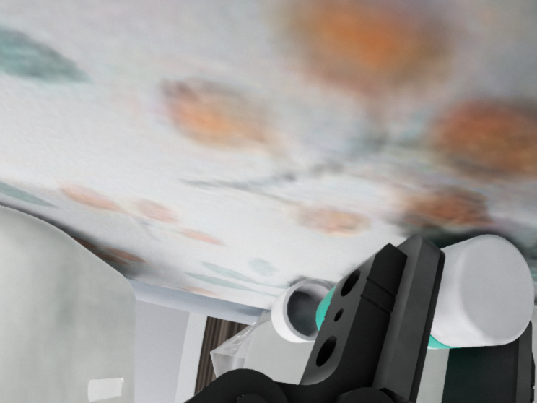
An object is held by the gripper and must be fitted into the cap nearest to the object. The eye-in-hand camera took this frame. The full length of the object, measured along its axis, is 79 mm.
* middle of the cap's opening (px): (312, 310)
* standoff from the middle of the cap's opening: 14.4 mm
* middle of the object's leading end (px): (340, 318)

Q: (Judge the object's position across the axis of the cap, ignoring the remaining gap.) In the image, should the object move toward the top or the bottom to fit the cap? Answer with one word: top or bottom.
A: top

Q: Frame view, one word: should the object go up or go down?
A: up
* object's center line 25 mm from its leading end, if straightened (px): (367, 313)

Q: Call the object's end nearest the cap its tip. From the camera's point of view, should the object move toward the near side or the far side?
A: Toward the near side.

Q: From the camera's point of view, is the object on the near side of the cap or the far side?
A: The far side.
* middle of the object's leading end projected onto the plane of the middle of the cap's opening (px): (328, 321)
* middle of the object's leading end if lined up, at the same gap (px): (323, 306)

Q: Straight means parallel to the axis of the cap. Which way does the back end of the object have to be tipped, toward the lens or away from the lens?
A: Toward the lens
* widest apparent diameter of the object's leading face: 53 px
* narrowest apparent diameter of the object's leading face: 48 px
